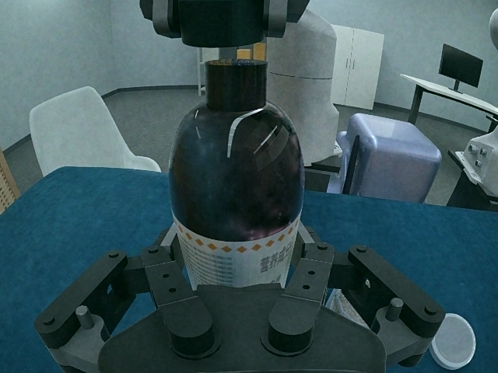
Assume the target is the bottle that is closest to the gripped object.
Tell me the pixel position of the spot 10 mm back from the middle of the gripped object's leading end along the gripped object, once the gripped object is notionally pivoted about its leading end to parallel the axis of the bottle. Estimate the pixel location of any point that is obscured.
[223, 9]
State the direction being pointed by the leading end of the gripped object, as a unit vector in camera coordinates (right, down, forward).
[-0.02, 0.67, 0.75]
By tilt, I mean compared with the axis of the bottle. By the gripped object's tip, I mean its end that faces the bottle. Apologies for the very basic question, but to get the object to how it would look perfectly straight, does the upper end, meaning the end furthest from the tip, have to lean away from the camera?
Yes
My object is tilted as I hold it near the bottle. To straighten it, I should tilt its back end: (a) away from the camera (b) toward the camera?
a
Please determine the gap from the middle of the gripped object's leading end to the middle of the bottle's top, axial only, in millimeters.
9.6 mm
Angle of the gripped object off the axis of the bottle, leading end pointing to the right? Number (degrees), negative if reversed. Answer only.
1
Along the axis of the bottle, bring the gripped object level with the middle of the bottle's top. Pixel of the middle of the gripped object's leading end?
[223, 63]
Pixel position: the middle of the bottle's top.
[236, 61]
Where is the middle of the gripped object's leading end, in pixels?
[223, 37]
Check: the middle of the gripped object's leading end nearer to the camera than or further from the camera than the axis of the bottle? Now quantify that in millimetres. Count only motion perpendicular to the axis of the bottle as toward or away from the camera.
Can't tell exactly from this view: probably between 17.0 mm nearer and 1.0 mm nearer. A closer look or another angle would help.
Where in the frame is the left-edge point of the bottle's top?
[204, 62]
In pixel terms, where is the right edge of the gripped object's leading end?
[264, 36]
